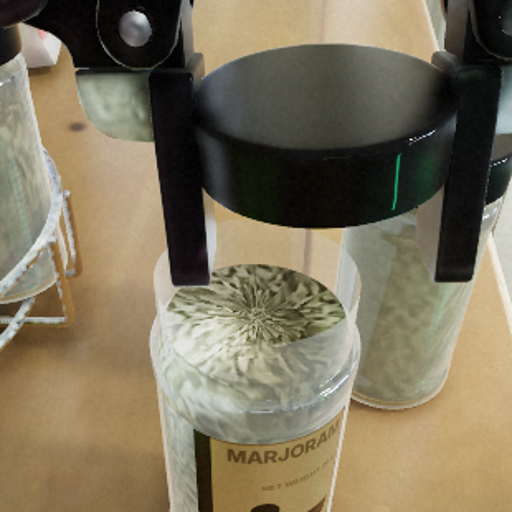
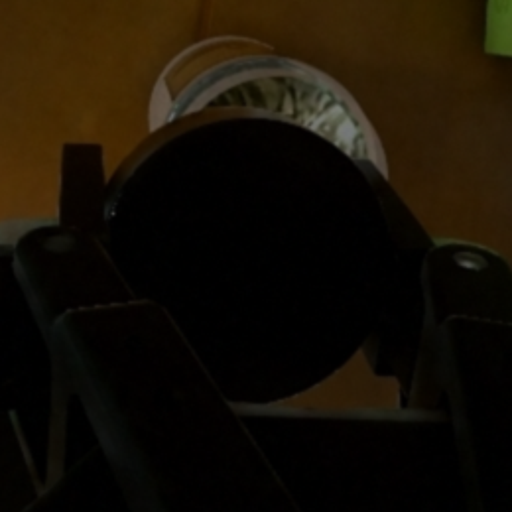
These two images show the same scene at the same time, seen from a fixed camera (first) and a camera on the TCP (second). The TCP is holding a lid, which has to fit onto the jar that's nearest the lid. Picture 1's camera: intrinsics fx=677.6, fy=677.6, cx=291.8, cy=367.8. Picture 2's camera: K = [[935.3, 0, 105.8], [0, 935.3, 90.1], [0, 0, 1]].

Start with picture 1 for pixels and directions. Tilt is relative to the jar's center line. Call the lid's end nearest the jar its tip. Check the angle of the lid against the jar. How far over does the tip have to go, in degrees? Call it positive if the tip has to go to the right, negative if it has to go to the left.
-6°
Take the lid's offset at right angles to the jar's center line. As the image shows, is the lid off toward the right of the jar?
Yes
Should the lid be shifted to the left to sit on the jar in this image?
Yes
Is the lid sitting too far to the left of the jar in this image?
No
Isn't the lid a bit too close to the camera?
No
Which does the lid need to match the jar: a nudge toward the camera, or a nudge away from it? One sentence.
It needs a nudge toward the camera.
